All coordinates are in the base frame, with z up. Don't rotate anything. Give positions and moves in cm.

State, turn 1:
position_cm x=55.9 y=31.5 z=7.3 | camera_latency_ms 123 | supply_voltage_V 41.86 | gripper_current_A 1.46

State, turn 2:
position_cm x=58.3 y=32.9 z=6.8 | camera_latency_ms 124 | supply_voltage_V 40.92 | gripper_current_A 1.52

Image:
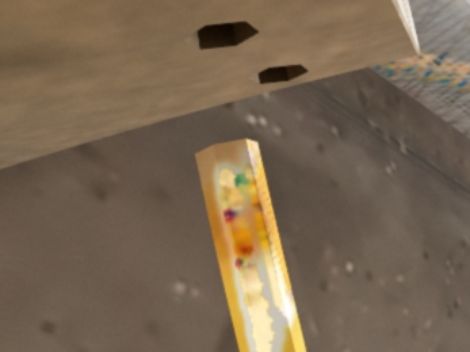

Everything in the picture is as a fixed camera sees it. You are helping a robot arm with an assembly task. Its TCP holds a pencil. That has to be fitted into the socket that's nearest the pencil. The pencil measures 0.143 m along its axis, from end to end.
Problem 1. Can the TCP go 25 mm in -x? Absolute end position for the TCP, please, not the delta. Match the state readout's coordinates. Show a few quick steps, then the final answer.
Now at x=58.3 y=32.9 z=6.8
Move by x=-2.5 y=0.0 z=0.0
x: 58.3 - 2.5 = 55.8
y: 32.9 + 0.0 = 32.9
z: 6.8 + 0.0 = 6.8
Answer: x=55.8 y=32.9 z=6.8
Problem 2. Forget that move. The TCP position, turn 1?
x=55.9 y=31.5 z=7.3
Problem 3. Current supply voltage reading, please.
40.92 V
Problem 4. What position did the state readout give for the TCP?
x=58.3 y=32.9 z=6.8
